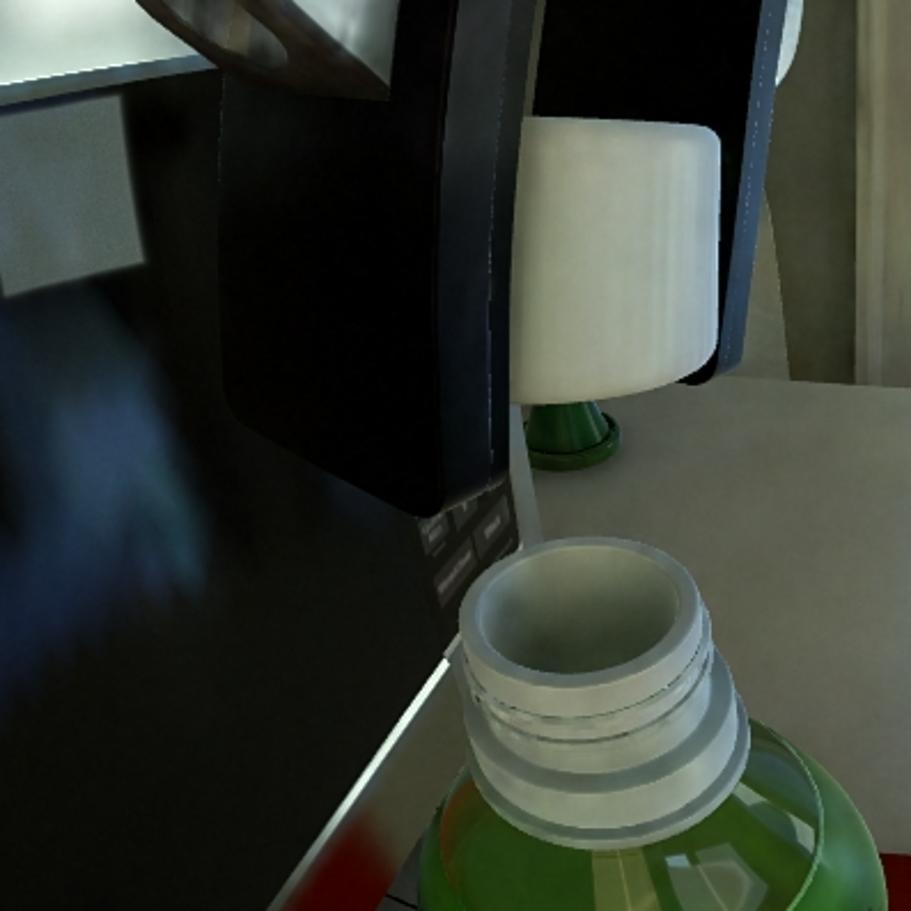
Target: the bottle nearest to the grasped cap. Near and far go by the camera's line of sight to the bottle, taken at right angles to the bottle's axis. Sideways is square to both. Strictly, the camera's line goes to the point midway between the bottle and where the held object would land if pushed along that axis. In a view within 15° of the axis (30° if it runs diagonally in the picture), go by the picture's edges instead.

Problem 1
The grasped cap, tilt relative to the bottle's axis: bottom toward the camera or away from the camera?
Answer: toward

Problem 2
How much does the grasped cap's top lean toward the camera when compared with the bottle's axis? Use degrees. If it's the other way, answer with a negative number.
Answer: -8

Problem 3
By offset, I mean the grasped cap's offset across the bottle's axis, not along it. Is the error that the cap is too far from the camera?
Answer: No

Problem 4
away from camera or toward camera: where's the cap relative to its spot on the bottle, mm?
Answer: toward camera, 8.7 mm

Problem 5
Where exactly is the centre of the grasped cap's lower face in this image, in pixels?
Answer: [520, 350]

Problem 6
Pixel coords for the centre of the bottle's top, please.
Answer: [577, 603]

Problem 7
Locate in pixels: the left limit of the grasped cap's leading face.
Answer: [329, 348]

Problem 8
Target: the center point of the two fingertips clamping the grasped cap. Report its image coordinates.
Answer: [510, 402]

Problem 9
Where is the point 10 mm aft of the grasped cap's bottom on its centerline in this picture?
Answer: [520, 219]

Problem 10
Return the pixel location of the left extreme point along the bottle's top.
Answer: [456, 619]

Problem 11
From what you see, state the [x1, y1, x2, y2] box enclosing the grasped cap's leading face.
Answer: [325, 311, 714, 411]

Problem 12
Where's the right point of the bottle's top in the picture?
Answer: [697, 582]

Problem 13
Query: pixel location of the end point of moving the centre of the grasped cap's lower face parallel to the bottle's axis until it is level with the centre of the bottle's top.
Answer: [576, 660]
